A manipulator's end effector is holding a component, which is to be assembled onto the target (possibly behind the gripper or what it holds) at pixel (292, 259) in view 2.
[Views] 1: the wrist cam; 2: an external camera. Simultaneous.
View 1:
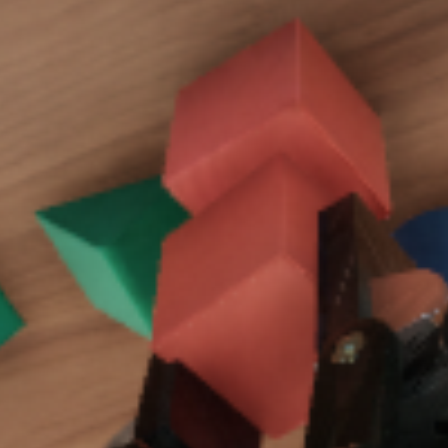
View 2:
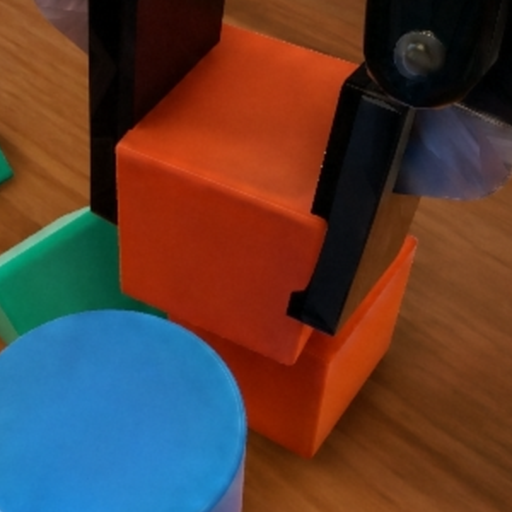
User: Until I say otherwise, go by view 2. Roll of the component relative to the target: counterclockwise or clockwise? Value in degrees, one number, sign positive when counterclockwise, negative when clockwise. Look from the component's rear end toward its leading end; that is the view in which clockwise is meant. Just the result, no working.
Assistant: +6
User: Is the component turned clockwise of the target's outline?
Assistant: No.
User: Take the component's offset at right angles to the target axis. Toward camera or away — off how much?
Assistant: 3.4 mm toward the camera.
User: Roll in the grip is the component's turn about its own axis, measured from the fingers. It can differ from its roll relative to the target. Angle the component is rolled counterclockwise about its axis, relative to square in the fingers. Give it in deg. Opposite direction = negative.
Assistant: +5
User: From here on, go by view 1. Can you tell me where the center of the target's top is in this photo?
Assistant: (278, 200)
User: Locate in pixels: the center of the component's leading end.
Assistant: (277, 243)
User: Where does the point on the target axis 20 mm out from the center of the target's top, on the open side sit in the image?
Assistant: (277, 277)
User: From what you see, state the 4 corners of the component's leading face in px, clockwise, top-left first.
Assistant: (160, 238), (281, 145), (393, 247), (274, 330)
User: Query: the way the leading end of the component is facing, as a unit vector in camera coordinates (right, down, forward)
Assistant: [-0.05, -0.42, 0.91]
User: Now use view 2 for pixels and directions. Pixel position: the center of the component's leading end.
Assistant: (245, 263)
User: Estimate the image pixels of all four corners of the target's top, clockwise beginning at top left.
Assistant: (261, 169), (421, 236), (328, 365), (162, 282)
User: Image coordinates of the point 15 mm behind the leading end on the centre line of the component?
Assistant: (256, 194)
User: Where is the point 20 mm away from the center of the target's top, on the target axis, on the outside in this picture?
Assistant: (302, 164)
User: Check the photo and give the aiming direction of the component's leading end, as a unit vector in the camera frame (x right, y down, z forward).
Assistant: [0.04, 0.55, 0.84]
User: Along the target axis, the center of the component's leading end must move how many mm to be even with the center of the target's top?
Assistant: 2.3 mm
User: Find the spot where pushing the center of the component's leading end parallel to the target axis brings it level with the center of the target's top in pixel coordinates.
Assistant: (245, 273)
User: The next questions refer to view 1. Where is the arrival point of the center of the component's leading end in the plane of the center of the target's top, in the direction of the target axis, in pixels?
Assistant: (277, 235)
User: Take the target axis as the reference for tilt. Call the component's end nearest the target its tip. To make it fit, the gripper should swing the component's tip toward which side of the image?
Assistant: Right
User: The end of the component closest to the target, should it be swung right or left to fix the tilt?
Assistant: It should be swung right.
